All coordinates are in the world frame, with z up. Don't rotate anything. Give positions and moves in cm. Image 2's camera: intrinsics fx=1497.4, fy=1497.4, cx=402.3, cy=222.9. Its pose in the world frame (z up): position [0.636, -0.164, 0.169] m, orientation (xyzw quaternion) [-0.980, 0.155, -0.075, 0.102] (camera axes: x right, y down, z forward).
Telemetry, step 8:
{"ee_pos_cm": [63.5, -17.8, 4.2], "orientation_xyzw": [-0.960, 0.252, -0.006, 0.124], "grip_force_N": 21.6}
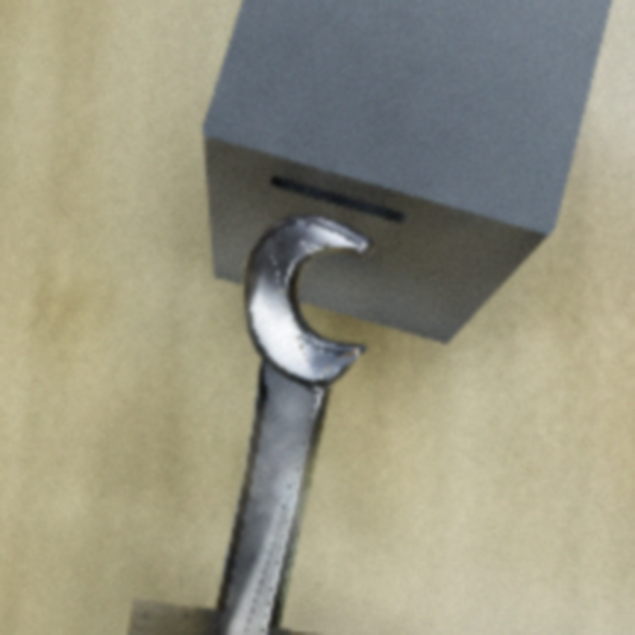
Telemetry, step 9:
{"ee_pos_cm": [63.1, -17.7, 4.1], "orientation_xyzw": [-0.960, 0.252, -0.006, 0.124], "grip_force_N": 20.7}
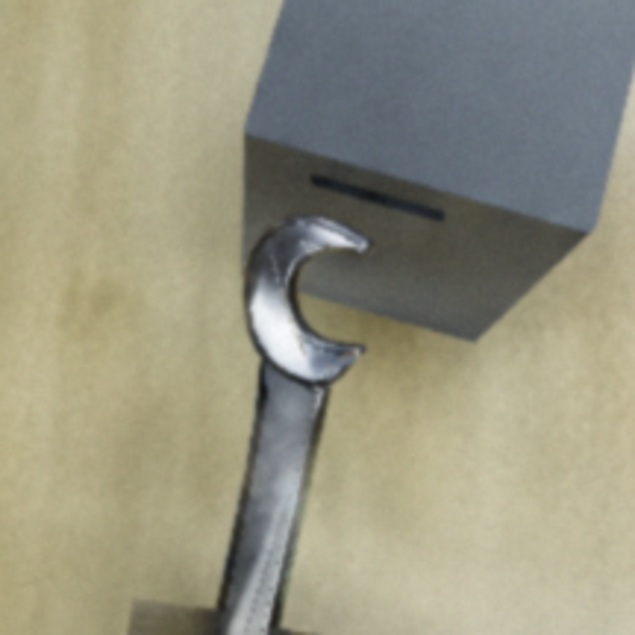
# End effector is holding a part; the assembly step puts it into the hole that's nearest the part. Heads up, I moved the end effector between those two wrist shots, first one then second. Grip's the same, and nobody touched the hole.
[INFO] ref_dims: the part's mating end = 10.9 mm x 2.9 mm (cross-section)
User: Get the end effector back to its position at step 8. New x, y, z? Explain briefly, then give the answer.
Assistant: Now at [63.1, -17.7, 4.1]
Move by [0.4, -0.1, 0.1]
x: 63.1 + 0.4 = 63.5
y: -17.7 - 0.1 = -17.8
z: 4.1 + 0.1 = 4.2
Answer: [63.5, -17.8, 4.2]
